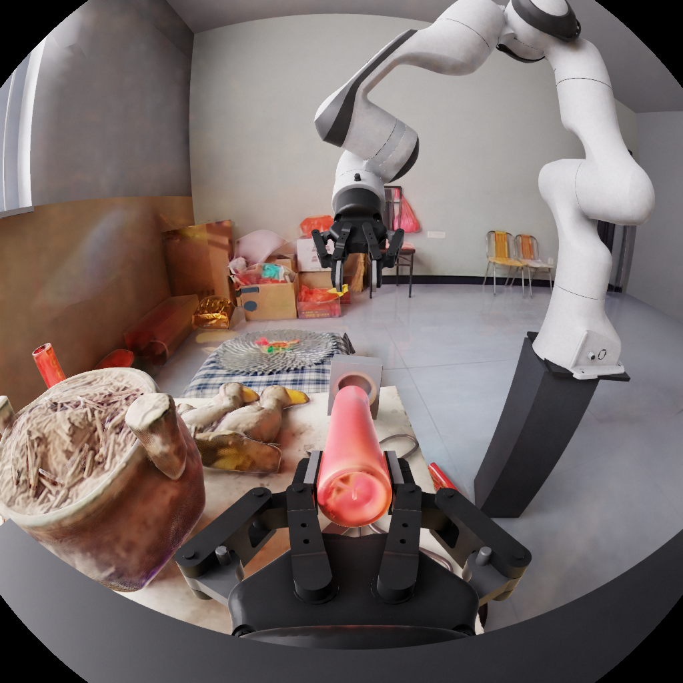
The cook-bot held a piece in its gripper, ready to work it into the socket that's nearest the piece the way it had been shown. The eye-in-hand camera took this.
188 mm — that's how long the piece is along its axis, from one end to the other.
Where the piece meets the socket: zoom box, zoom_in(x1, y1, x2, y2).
zoom_in(290, 310, 440, 460)
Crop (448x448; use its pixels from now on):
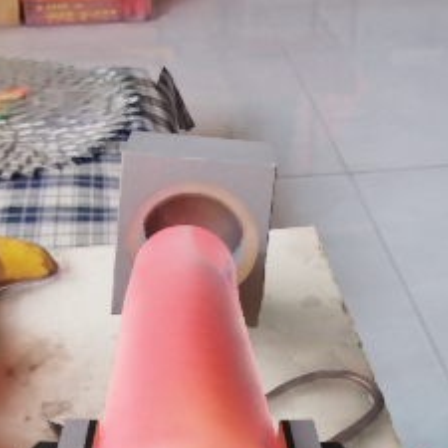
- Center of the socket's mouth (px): (192, 242)
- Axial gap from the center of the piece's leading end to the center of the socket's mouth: 4.4 mm
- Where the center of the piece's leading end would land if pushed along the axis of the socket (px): (184, 269)
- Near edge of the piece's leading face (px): (189, 223)
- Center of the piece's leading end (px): (184, 273)
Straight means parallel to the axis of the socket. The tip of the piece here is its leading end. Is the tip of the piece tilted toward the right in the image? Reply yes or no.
no
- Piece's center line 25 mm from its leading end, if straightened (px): (181, 298)
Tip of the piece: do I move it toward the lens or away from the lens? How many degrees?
Toward the lens, 6°
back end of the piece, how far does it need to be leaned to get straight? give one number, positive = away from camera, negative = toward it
+6°
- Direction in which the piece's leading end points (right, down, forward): [0.02, -0.05, 1.00]
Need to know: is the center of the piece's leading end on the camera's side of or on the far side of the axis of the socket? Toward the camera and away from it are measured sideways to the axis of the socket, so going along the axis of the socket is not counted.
Far side
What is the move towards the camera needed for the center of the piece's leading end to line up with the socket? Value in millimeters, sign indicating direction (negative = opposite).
10.6
